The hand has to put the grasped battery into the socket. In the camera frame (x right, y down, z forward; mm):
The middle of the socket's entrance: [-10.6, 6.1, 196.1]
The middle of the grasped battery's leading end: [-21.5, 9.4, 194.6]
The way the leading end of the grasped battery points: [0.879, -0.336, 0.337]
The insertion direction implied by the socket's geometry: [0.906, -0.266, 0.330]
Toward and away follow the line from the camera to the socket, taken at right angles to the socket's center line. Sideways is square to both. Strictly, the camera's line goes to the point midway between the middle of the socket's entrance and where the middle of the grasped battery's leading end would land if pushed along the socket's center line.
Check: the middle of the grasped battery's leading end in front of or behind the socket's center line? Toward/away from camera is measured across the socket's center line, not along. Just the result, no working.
behind

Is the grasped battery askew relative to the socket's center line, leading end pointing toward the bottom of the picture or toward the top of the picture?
up

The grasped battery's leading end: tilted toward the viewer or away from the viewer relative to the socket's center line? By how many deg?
0 deg
